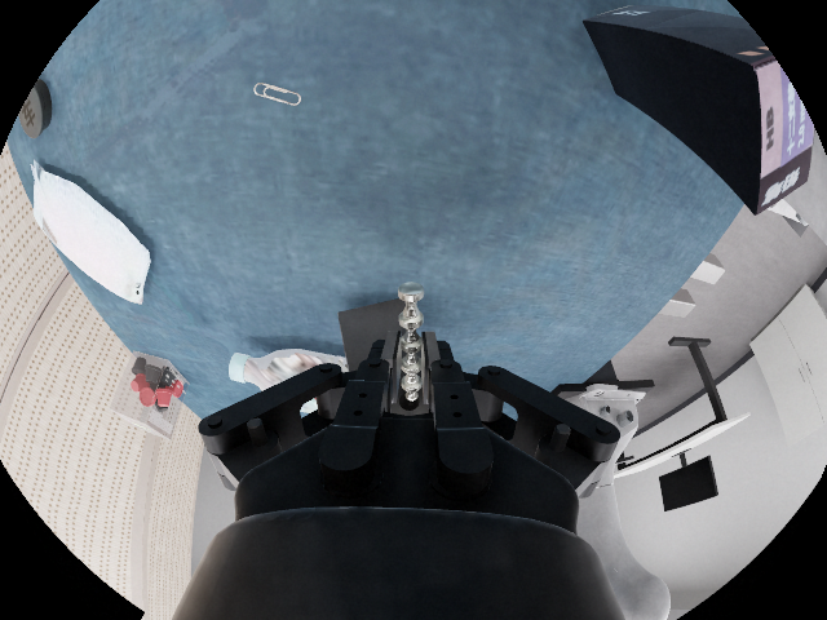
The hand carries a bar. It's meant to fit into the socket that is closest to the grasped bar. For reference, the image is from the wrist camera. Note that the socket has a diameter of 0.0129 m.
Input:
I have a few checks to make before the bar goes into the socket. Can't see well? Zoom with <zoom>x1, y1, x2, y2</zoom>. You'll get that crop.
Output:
<zoom>360, 320, 490, 450</zoom>
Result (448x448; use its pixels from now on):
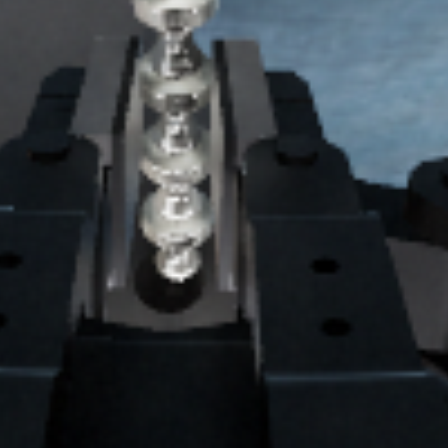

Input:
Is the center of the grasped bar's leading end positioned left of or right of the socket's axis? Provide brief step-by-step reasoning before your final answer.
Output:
Leading end at [177, 266], socket at [169, 280]
Gap along the axis ≈ 2.7 mm
Pushed straight in, it lands at [178, 272]
Its miss has a component of 9.0 px right
Scale that way ≈ 5.49 px/mm
Offset = 9.0 / 5.49 = 1.6 mm
=> right

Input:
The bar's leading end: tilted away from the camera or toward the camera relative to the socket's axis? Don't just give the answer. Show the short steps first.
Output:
If it were straight, the bar would be seen about 23° from end-on
It's seen about 39° from end-on
Its back end leans 39 - 23 = 16° away from the camera, so its leading end points toward the camera
=> toward

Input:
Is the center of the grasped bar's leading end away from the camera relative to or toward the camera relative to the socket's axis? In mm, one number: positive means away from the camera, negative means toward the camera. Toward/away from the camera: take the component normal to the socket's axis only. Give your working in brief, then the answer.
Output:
Leading end at [177, 266], socket at [169, 280]
Gap along the axis ≈ 2.7 mm
Pushed straight in, it lands at [178, 272]
Its miss has a component of 8.3 px away from the camera
Scale that way ≈ 4.99 px/mm
Offset = 8.3 / 4.99 = 1.7 mm
=> 1.7
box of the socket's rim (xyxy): [133, 249, 204, 313]
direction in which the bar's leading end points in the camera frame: [0.00, 0.82, 0.57]
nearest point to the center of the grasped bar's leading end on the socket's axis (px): [168, 275]
